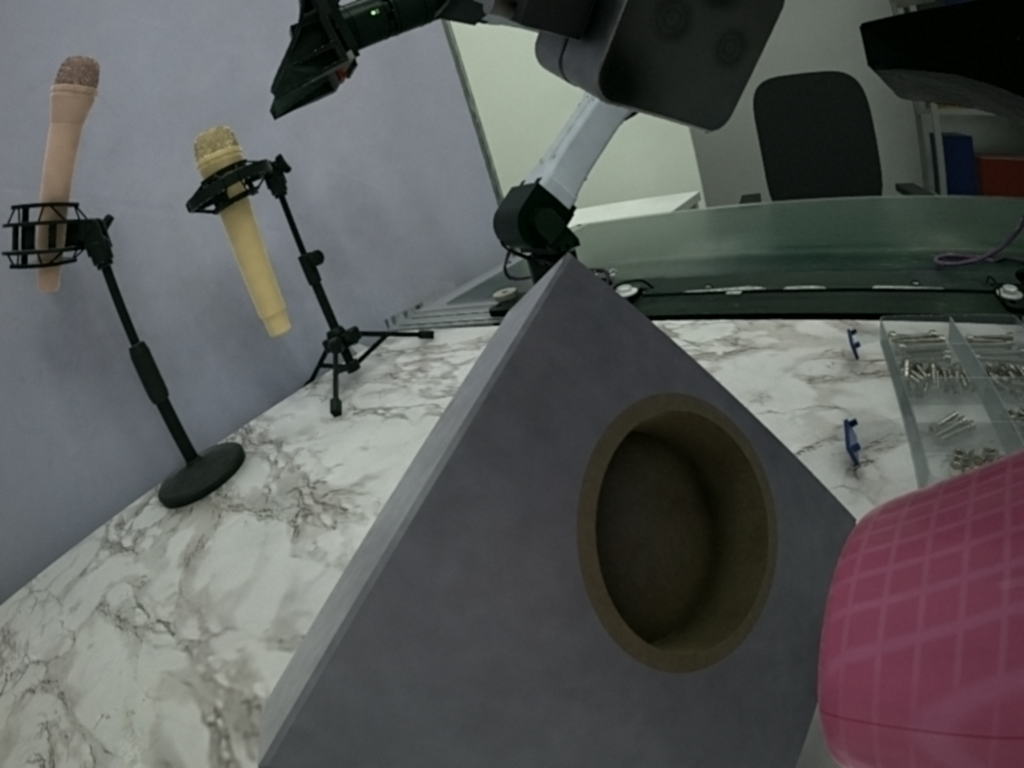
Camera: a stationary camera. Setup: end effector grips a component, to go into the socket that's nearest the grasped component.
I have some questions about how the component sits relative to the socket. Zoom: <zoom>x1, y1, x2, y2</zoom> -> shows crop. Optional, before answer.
<zoom>404, 148, 1024, 768</zoom>
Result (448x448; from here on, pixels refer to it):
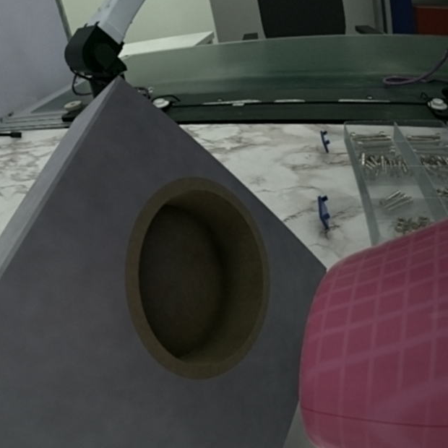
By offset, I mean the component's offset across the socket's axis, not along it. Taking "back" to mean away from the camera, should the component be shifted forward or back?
forward
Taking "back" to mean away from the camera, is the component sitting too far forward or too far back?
too far back
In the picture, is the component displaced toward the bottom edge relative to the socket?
Yes
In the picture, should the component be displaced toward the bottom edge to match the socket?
No
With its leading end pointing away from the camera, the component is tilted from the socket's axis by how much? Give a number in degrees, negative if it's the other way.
-1
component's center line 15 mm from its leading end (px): (405,351)
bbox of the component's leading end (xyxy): [293, 262, 366, 446]
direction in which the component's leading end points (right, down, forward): [-0.45, 0.29, 0.85]
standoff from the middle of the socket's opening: 28.6 mm
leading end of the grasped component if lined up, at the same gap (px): (315,258)
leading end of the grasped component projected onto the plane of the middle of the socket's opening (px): (236,352)
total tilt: 2°
